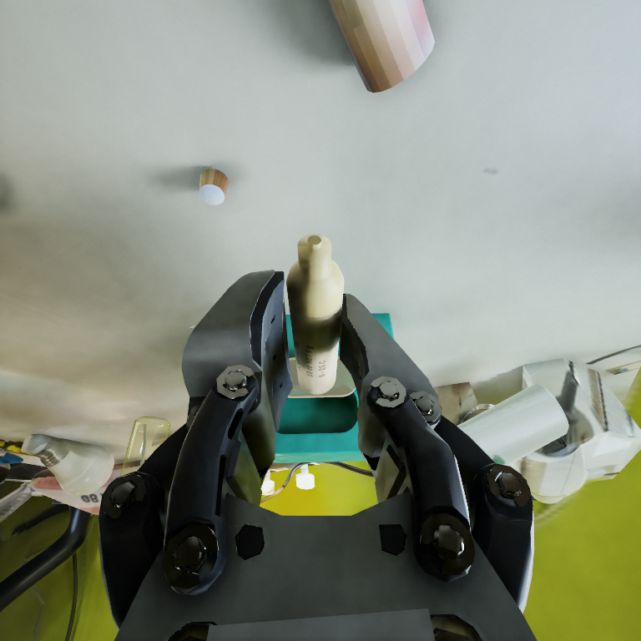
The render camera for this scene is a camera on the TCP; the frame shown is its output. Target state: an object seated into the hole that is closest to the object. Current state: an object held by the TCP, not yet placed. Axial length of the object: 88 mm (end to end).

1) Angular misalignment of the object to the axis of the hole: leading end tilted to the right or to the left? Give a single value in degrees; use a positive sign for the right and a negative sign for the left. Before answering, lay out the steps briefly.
Leading end at (316, 377)
50 mm back along its center line: (315, 319)
If it were straight, that would be at (315, 319)
The difference has a component of 0.1 px to the left
At about 2.72 px/mm, that's 0.1 / 2.72 = 0.0 mm
Its tail end leans asin(0.0 / 50) = 0° that way
Answer: 0
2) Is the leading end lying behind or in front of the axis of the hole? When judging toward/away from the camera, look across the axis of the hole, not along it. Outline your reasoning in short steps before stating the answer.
Leading end at (316, 377), hole at (312, 408)
Gap along the axis ≈ 1.0 mm
Pushed straight in, it lands at (316, 378)
Its miss has a component of 29.4 px away from the viewer
Scale that way ≈ 1.97 px/mm
Offset = 29.4 / 1.97 = 14.9 mm
Answer: behind
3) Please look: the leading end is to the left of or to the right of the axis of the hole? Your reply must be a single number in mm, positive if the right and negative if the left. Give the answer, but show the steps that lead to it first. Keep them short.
Leading end at (316, 377), hole at (312, 408)
Gap along the axis ≈ 1.0 mm
Pushed straight in, it lands at (316, 378)
Its miss has a component of 5.2 px to the right
Scale that way ≈ 2.09 px/mm
Offset = 5.2 / 2.09 = 2.5 mm
Answer: +2.5
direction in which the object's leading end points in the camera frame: [0.00, 0.57, 0.82]
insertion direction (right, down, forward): [0.00, 0.57, 0.82]
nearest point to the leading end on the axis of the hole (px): (312, 407)
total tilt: 0 degrees
